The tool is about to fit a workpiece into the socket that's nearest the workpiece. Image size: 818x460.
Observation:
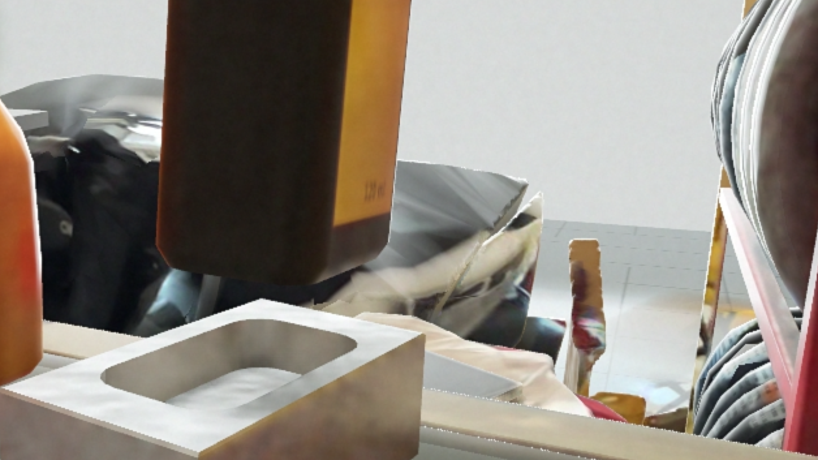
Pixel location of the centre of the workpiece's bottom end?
x=281, y=260

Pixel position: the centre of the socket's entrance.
x=238, y=357

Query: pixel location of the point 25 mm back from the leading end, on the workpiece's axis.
x=290, y=143

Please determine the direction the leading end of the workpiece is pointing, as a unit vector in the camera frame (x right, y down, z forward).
[-0.09, 0.98, 0.17]

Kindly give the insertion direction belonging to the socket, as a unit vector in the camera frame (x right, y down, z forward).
[-0.05, 0.97, 0.24]

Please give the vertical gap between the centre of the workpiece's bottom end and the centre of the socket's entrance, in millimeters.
24

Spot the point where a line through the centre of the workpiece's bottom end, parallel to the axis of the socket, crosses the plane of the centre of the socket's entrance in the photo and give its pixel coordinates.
x=279, y=365

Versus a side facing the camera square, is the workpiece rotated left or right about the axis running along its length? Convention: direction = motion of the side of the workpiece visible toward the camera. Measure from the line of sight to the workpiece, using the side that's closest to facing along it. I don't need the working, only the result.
left

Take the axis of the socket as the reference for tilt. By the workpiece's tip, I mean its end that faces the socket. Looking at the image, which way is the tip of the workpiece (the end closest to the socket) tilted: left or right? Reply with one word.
left

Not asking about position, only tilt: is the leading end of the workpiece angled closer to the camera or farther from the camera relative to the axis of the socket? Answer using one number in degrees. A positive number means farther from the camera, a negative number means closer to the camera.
-4

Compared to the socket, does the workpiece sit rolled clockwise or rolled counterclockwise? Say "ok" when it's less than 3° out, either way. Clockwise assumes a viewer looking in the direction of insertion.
counterclockwise

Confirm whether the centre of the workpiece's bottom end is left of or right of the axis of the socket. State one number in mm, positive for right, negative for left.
9

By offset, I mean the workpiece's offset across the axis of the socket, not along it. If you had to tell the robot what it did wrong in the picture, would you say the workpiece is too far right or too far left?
I'd say it's too far right.

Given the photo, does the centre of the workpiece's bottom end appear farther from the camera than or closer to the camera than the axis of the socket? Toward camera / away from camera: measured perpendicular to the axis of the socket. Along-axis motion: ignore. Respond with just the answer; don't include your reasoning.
closer

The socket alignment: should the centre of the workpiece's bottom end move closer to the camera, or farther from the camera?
farther
